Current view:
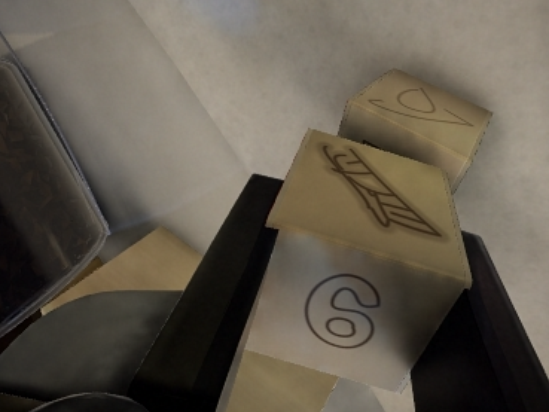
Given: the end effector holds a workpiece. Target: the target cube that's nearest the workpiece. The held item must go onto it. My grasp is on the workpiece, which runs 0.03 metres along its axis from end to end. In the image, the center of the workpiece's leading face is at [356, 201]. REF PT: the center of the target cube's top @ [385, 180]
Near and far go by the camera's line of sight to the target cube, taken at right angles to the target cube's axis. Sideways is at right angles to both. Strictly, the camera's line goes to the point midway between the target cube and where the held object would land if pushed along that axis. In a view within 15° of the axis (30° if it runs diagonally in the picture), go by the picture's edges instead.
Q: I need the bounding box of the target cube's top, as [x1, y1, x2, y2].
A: [318, 98, 472, 253]
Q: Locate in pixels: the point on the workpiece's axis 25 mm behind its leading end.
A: [344, 294]
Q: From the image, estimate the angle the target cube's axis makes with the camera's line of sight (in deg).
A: 38.5°
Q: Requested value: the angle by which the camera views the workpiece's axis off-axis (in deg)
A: 37.4°
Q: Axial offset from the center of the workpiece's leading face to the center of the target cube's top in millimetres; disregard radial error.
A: 7.8 mm
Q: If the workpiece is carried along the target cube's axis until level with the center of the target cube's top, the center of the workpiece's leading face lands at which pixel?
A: [371, 184]
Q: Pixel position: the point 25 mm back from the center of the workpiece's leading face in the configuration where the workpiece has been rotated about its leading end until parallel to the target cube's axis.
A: [292, 280]
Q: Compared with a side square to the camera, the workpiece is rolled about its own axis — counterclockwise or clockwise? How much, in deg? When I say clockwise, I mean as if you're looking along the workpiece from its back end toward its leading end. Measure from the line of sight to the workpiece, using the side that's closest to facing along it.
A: clockwise, 10.8°
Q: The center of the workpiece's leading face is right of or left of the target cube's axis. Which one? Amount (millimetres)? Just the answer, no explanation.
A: left, 2.0 mm
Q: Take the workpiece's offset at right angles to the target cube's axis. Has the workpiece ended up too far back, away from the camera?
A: Yes
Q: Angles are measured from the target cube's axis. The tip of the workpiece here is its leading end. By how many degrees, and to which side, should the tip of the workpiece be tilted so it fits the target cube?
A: 18.7° to the right
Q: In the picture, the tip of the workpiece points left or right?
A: left
